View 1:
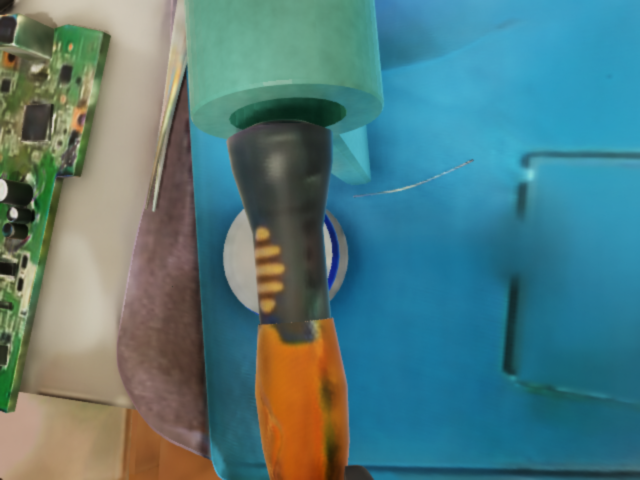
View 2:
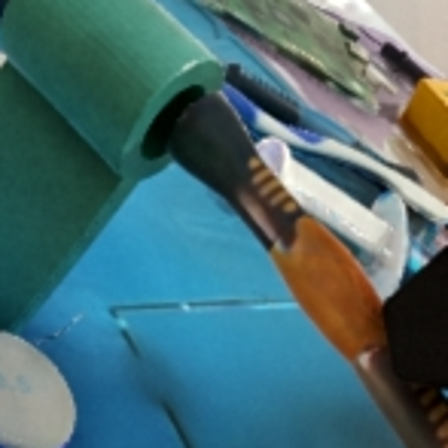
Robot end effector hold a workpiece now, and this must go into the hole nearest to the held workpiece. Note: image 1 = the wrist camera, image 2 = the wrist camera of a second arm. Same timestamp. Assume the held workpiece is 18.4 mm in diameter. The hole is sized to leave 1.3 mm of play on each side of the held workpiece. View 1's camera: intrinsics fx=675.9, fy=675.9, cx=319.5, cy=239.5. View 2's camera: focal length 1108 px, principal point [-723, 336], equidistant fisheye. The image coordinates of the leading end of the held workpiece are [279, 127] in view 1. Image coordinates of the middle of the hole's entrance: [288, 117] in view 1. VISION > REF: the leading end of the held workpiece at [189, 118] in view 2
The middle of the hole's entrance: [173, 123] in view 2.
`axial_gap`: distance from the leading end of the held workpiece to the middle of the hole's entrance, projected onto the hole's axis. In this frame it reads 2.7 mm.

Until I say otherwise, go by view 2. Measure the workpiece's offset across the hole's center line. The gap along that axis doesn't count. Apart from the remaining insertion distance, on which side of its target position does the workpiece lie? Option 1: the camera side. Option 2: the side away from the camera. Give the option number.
1
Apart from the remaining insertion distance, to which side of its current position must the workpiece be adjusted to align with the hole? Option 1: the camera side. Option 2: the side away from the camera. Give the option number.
2
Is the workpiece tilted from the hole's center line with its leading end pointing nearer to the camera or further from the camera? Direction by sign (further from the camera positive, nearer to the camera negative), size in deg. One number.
-0.6
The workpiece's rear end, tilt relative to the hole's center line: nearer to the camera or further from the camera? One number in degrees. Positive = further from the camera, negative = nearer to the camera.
0.6
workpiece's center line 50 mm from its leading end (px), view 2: [339, 299]
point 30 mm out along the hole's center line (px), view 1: [301, 284]
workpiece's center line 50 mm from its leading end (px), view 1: [304, 420]
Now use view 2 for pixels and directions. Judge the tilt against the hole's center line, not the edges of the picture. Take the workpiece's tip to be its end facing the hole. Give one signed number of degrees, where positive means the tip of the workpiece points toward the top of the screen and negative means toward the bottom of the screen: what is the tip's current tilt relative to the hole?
1.7
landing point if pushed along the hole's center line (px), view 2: [181, 109]
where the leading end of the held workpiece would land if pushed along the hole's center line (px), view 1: [278, 112]
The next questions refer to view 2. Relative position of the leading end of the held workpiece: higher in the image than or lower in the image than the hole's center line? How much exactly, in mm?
higher, 3 mm
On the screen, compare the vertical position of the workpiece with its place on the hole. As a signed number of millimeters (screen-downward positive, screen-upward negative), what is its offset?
-3 mm
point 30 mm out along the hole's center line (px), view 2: [265, 223]
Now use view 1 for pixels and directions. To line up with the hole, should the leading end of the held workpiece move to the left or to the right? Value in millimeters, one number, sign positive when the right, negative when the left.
2
